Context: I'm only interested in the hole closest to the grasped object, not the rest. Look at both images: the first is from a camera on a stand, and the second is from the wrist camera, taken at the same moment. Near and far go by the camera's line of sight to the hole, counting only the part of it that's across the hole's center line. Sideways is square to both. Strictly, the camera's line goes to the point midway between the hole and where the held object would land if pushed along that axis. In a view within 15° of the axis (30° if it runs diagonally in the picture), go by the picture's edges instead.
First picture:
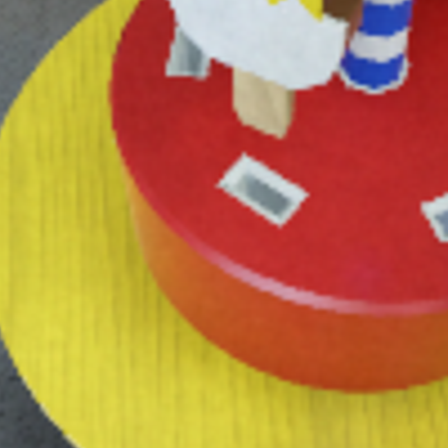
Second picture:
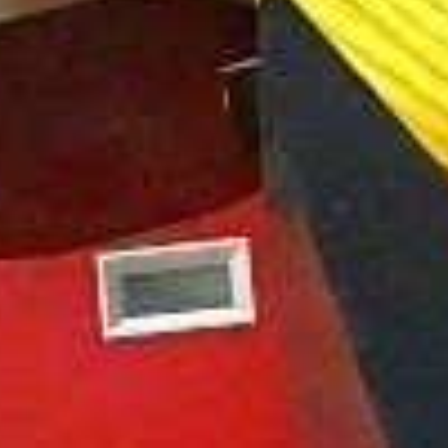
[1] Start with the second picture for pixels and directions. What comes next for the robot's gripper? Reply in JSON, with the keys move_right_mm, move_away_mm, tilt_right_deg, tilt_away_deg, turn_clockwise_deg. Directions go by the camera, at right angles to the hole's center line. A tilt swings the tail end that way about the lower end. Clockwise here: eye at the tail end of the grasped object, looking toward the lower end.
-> {"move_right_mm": 0.0, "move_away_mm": -0.4, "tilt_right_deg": 0, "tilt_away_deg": 2, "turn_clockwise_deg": 9}

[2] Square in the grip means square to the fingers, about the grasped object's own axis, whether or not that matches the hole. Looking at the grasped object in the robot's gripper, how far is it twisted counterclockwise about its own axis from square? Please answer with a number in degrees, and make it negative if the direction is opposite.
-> 11
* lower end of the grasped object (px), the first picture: (262, 128)
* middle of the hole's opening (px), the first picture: (262, 189)
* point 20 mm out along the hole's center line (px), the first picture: (263, 116)
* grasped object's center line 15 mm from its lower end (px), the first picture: (263, 60)
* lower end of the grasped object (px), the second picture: (149, 234)
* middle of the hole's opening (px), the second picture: (175, 287)
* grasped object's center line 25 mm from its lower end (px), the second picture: (112, 157)
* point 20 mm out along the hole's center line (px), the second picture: (148, 230)
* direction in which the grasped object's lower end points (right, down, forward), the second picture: [0.11, 0.22, 0.97]
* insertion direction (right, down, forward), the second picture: [0.13, 0.25, 0.96]
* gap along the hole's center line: 18 mm
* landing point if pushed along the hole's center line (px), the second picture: (173, 284)
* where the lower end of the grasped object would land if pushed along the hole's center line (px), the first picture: (262, 191)

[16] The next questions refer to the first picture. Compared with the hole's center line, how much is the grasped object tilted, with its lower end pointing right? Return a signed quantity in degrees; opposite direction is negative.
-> -1

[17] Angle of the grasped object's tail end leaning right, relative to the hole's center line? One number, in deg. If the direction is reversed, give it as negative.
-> 1
